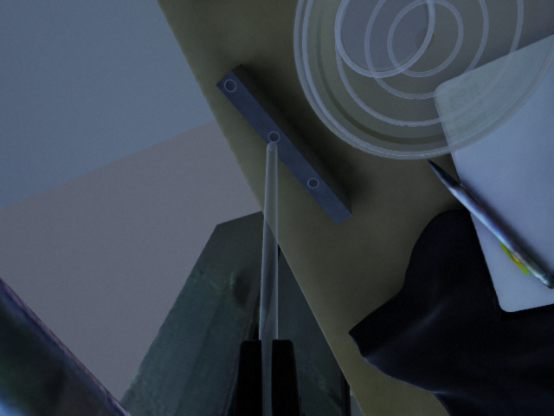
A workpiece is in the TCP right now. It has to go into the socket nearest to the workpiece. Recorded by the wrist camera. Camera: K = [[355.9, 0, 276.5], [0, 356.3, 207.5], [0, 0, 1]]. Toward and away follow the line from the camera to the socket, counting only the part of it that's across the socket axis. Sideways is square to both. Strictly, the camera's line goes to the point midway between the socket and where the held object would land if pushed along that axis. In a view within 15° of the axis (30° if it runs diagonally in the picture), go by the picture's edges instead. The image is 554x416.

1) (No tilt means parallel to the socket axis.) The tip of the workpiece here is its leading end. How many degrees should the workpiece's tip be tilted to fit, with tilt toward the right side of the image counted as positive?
11°
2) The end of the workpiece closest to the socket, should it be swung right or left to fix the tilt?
It should be swung right.
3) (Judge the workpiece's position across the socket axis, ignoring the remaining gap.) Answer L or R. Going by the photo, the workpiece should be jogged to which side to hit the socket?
L
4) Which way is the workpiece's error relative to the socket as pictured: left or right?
Right
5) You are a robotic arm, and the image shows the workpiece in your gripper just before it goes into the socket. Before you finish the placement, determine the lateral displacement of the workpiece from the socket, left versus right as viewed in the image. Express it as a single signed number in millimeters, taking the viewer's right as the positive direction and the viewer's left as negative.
+1.3 mm
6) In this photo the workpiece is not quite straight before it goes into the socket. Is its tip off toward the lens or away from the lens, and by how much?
Toward the lens, 6°
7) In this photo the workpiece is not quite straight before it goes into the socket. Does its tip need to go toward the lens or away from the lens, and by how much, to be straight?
Away from the lens, 6°
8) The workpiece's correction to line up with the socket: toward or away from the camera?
Away
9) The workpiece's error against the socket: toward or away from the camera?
Toward
